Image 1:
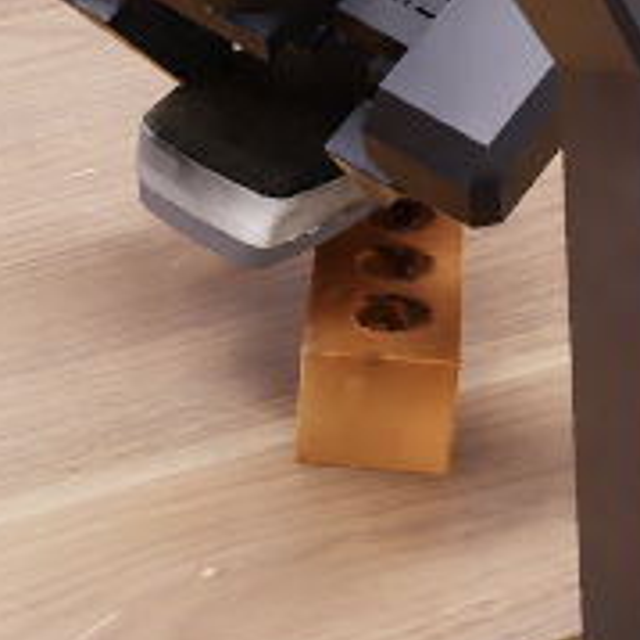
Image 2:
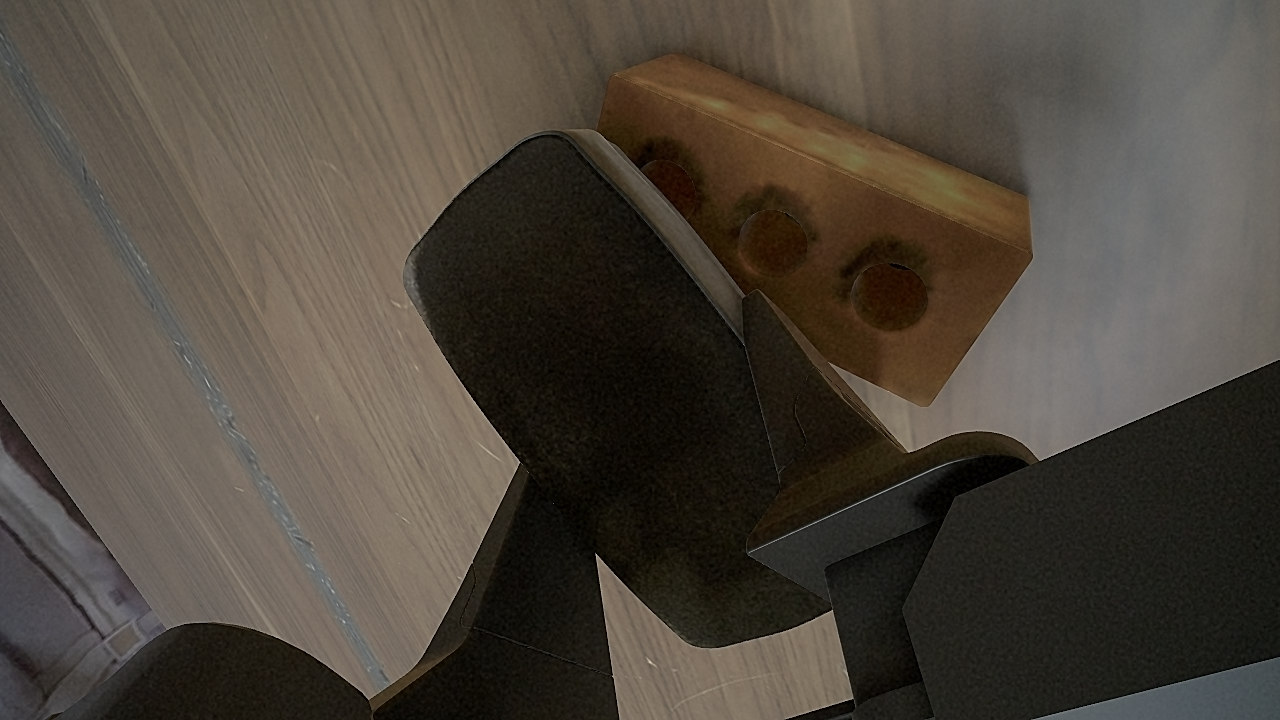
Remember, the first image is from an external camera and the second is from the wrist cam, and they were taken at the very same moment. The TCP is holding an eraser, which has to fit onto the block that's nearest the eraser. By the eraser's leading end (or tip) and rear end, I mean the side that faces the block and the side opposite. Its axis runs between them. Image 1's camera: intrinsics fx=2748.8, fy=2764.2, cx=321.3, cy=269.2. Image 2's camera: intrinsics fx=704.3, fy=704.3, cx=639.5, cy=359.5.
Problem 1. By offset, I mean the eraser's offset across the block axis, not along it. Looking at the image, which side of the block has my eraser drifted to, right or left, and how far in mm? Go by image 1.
Left, 30 mm
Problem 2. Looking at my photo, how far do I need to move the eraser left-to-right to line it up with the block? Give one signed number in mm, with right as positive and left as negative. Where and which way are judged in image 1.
+30 mm
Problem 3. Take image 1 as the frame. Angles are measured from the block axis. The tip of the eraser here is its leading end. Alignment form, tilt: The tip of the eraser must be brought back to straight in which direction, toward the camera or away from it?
The tip must be brought back 2.8° toward the camera.
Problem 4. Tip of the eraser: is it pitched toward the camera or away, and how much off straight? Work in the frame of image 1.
Away, 2.8°
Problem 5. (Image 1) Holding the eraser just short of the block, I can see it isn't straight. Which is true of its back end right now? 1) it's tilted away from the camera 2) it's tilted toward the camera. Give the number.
2
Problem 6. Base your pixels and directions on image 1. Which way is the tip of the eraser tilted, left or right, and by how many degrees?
Left, 9.4 degrees
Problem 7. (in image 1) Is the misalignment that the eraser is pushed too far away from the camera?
Yes
